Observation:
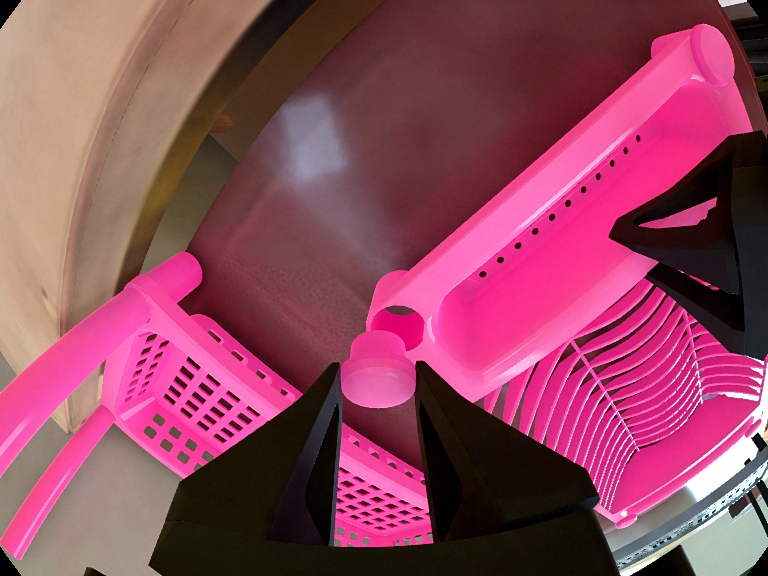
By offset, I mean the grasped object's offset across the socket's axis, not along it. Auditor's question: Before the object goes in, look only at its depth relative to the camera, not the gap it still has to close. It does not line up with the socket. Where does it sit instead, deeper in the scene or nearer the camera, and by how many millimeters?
Deeper in the scene, 4.7 mm
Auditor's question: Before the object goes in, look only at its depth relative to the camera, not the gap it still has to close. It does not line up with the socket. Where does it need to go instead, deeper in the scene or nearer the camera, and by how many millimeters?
Nearer the camera, 4.7 mm
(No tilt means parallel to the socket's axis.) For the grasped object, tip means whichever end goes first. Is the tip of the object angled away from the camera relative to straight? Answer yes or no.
no
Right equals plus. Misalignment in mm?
-7.2 mm
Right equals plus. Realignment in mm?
7.2 mm
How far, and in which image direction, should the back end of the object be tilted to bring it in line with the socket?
7° to the left
